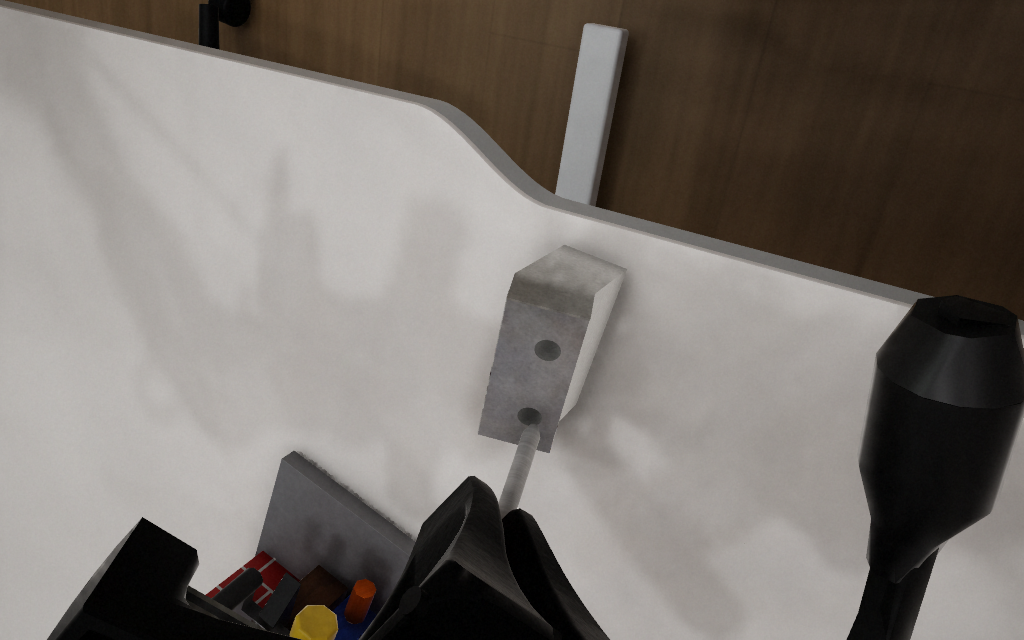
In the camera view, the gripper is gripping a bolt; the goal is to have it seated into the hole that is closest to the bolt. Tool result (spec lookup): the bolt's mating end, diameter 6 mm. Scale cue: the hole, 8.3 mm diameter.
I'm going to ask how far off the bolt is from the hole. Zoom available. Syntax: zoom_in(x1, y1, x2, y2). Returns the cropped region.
zoom_in(460, 380, 600, 520)
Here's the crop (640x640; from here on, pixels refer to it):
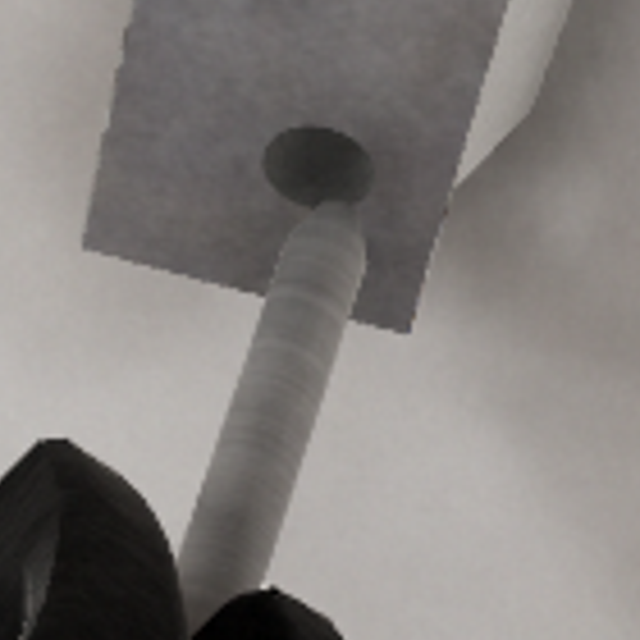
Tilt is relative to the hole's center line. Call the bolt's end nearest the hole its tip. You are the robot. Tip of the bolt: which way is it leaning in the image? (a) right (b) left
a
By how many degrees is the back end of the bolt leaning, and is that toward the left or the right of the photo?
4°, toward the left.
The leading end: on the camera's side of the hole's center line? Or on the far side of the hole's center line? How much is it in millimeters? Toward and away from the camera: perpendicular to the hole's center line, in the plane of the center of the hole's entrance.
Far side, 0.1 mm
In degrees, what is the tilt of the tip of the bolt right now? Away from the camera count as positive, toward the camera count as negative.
-8°
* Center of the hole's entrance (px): (318, 168)
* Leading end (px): (340, 210)
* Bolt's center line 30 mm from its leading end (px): (225, 554)
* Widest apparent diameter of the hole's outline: 114 px
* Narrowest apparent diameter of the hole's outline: 82 px
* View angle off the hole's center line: 44°
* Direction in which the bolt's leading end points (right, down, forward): [0.27, -0.66, 0.70]
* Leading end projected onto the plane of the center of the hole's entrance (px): (347, 176)
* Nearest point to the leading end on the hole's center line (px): (310, 202)
